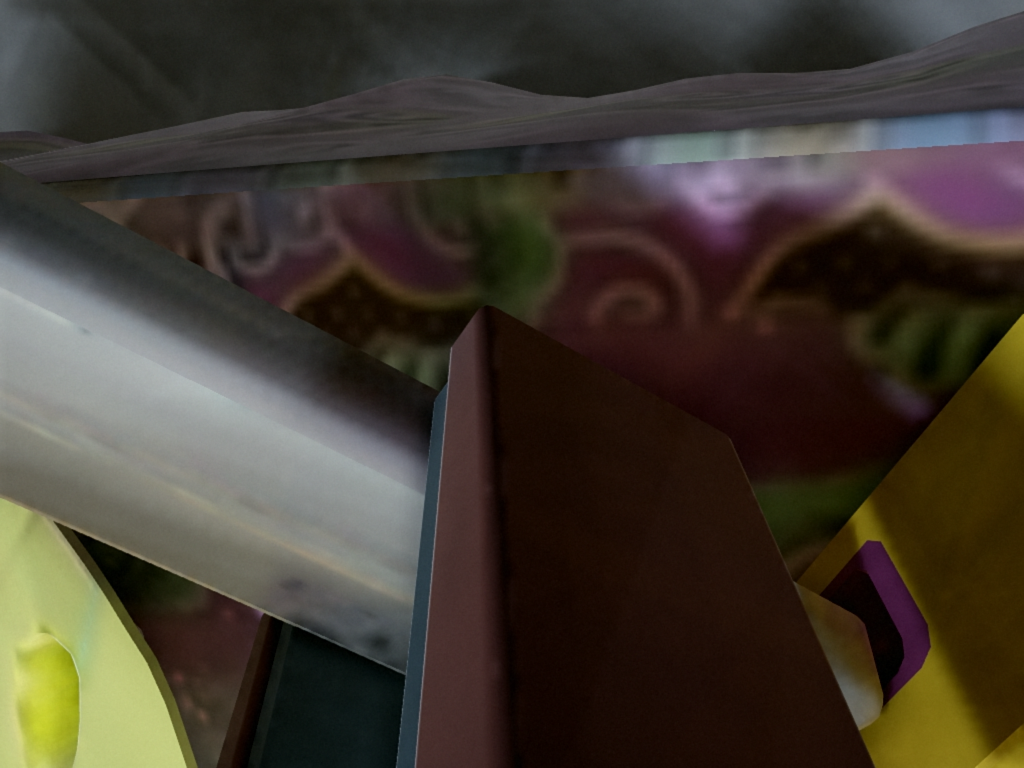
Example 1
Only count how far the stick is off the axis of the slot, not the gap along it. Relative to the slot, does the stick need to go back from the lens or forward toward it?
Back from the lens, 2 mm.
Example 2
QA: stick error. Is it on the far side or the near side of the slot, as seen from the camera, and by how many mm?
Near side, 2 mm
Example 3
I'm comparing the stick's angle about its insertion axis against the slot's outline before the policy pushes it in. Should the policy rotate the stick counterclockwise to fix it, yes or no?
Yes.
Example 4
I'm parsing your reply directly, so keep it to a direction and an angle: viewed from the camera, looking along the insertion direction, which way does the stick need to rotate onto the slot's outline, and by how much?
counterclockwise 9°
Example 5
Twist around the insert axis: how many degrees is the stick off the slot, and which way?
9°, clockwise
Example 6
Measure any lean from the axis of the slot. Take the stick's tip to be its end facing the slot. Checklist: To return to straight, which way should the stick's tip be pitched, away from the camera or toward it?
The tip should be pitched 2° toward the camera.
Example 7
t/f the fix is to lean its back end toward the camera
false
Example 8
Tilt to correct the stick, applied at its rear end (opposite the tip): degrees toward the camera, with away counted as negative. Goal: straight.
-2°
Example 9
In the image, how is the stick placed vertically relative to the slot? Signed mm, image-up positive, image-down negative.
-2 mm
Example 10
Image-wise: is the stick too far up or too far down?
Too far down
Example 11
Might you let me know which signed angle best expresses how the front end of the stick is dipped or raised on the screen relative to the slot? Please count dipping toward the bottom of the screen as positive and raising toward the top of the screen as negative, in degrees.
+6°
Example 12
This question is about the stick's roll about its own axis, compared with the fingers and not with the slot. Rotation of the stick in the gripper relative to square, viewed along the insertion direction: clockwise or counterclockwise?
Clockwise
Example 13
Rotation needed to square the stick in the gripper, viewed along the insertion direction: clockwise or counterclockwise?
Counterclockwise
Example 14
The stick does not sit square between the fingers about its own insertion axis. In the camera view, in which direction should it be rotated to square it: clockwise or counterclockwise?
Counterclockwise
